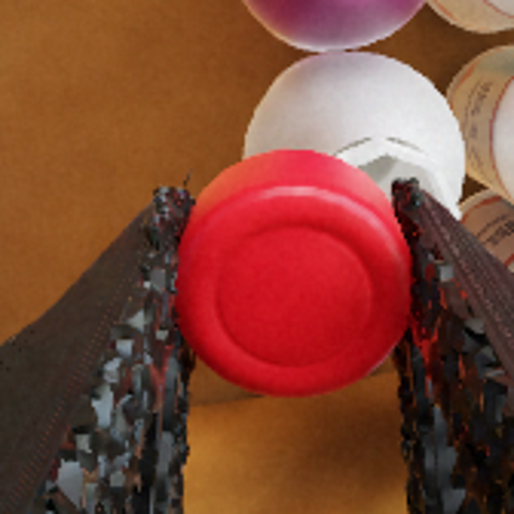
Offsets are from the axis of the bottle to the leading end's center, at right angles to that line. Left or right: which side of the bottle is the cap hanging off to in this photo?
left
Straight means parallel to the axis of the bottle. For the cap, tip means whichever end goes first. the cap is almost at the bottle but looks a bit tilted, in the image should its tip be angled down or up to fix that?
its tip should be angled down.
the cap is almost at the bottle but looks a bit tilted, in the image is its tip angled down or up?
its tip is angled up.
